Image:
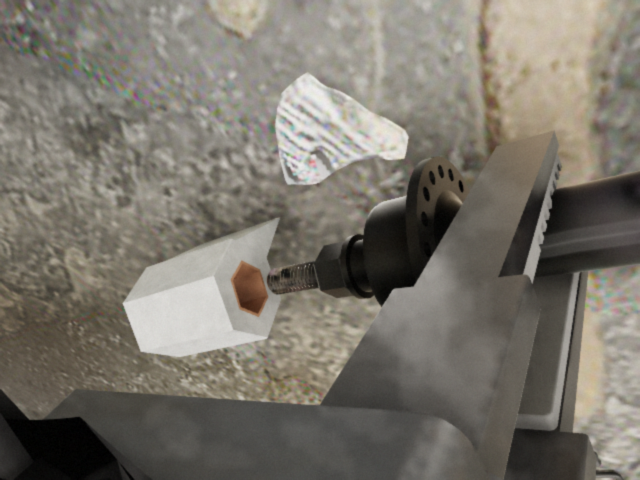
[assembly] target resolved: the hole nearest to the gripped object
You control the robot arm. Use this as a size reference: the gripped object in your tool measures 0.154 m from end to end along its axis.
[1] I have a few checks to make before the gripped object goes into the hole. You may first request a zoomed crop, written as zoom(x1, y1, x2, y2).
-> zoom(170, 150, 470, 450)
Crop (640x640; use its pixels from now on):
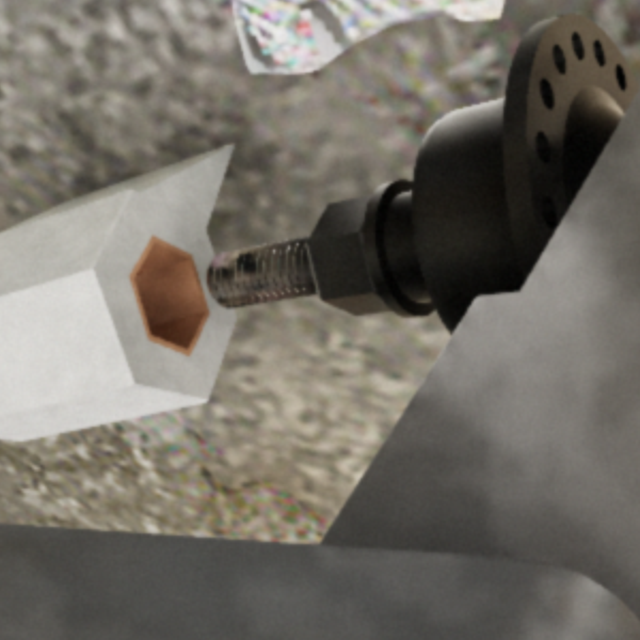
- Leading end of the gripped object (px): [221, 281]
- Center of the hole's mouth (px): [171, 295]
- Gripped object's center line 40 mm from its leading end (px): [487, 234]
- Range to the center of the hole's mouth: 14.3 cm
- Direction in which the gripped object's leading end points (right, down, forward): [-0.80, 0.18, 0.57]
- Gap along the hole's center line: 6.4 mm
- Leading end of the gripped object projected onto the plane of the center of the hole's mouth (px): [184, 291]
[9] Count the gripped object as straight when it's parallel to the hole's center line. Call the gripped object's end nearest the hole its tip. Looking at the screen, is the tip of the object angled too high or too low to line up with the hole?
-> Too high
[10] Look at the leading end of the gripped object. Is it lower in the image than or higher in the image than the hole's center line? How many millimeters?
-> Higher, 0.1 mm
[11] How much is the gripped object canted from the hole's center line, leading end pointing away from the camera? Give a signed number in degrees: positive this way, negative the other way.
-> +7
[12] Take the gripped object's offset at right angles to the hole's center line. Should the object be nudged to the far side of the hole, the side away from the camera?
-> No
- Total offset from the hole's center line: 3.1 mm
